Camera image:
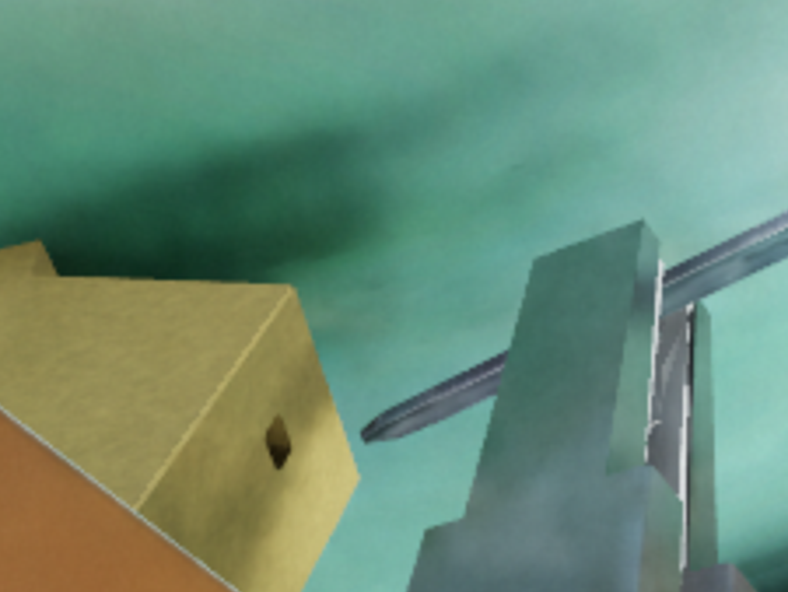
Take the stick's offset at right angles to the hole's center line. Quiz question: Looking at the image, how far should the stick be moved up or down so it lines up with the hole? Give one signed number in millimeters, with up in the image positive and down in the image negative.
-1 mm
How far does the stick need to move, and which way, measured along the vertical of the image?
1 mm toward the bottom
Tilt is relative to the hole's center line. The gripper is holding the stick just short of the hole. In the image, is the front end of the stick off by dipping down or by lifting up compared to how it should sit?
down
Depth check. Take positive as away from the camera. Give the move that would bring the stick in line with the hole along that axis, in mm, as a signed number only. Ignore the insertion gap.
-7
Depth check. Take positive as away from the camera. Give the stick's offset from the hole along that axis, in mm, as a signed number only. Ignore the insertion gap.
+7
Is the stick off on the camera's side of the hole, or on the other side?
the other side
